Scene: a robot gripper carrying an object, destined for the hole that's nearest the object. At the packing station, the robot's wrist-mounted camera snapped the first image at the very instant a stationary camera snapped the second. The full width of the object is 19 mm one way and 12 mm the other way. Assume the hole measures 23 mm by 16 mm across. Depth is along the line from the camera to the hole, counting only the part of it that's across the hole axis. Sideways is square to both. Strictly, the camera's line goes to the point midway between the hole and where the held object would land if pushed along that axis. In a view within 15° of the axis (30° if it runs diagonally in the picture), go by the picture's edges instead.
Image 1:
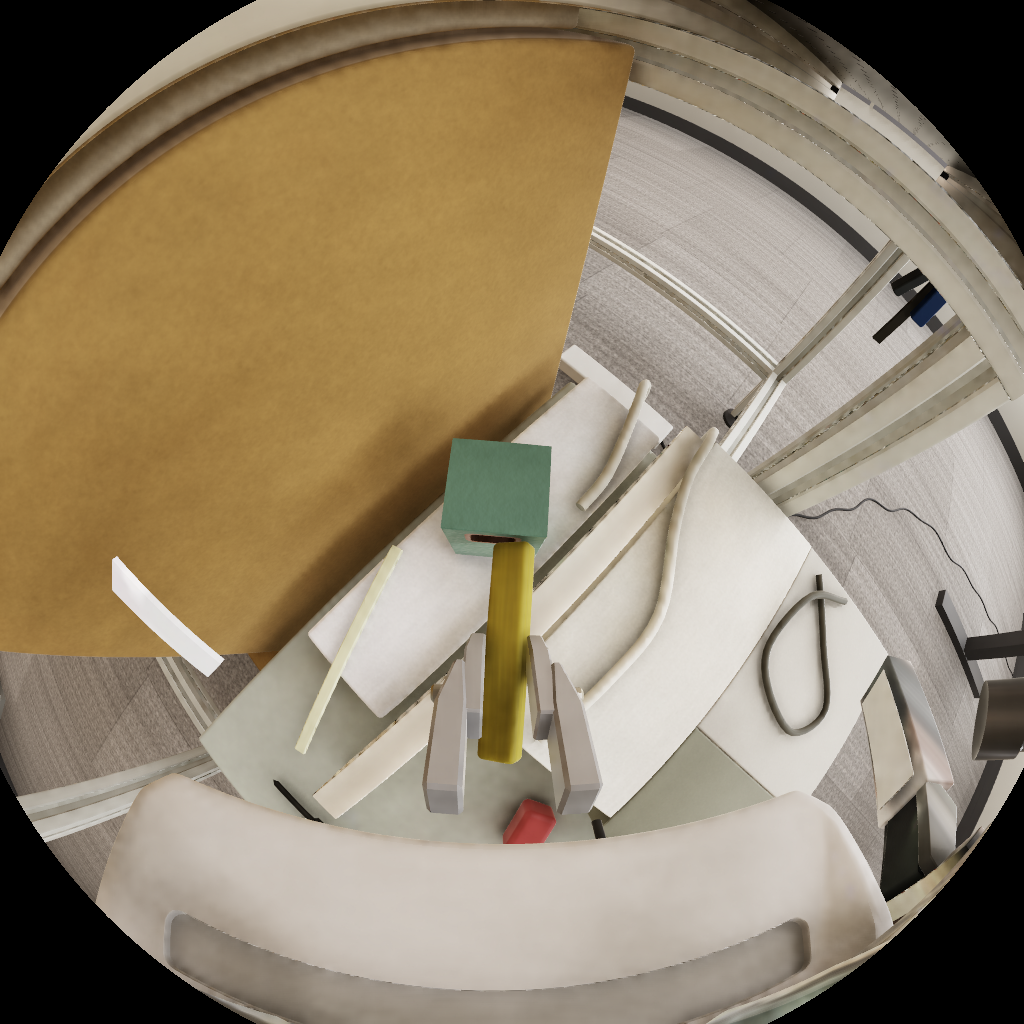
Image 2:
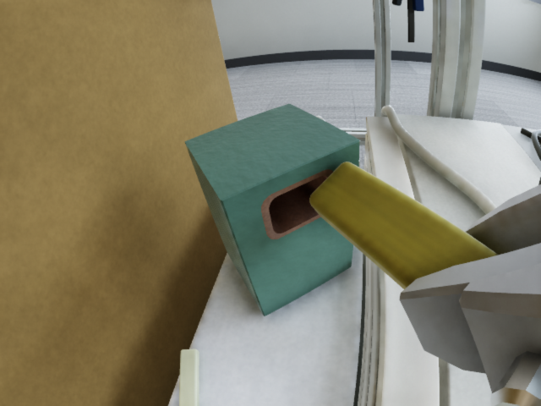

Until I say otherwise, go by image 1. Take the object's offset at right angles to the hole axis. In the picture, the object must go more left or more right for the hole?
More left
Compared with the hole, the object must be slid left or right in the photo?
Left
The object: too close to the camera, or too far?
Too close
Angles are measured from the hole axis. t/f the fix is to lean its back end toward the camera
false
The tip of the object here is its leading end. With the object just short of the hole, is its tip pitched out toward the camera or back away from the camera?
Back away from the camera
